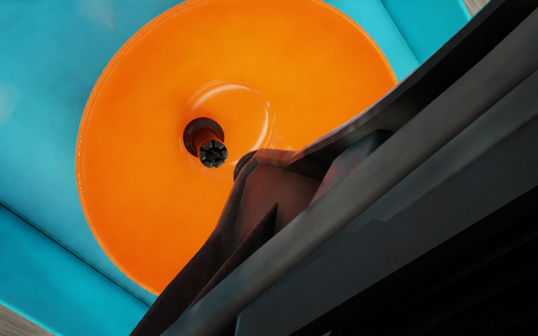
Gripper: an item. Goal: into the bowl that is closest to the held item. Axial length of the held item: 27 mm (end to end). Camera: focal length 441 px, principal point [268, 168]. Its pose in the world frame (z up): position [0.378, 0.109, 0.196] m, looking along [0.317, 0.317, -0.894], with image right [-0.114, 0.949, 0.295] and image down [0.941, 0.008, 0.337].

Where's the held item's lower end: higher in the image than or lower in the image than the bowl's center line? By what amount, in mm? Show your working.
Leading end at [257, 174], bowl at [259, 169]
Gap along the axis ≈ 1.0 mm
Pushed straight in, it lands at [256, 173]
Its miss has a component of 3.3 px toward the bottom of the picture
Scale that way ≈ 2.78 px/mm
Offset = 3.3 / 2.78 = 1.2 mm
Answer: Lower, 1.2 mm
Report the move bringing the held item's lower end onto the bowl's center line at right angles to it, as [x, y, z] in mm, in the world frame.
[-1.3, 0.8, 0.0]
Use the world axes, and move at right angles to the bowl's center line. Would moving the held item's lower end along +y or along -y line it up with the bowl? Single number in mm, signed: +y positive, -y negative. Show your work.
Move right ≈ 1.0 mm, along [-0.12, 0.99, 0.00]
Move toward the bottom of the picture ≈ -1.2 mm, along [0.99, 0.12, 0.00]
y: 1.0 × 0.99 + -1.2 × 0.12 = 0.8 mm
Answer: 0.8
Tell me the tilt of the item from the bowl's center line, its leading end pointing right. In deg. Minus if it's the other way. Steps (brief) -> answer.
Leading end at [257, 174]
10 mm back along its center line: [267, 183]
If it were straight, that would be at [266, 185]
The difference has a component of 0.9 px right
At about 3.08 px/mm, that's 0.9 / 3.08 = 0.3 mm
Its rear end leans asin(0.3 / 10) = 2° that way, so its leading end points left
Answer: -2
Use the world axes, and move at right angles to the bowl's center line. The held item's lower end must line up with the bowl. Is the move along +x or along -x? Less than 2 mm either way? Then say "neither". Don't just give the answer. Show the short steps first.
Move right ≈ 1.0 mm, along [-0.12, 0.99, 0.00]
Move toward the bottom of the picture ≈ -1.2 mm, along [0.99, 0.12, 0.00]
x: 1.0 × -0.12 + -1.2 × 0.99 = -1.3 mm
Answer: neither
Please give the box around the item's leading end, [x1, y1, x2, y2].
[232, 148, 281, 198]
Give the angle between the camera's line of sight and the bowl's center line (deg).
26°
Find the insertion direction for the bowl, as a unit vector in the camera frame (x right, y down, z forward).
[-0.30, -0.34, 0.89]
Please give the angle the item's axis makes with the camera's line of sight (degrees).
24°
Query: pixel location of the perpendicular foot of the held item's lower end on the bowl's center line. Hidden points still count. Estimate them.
[260, 170]
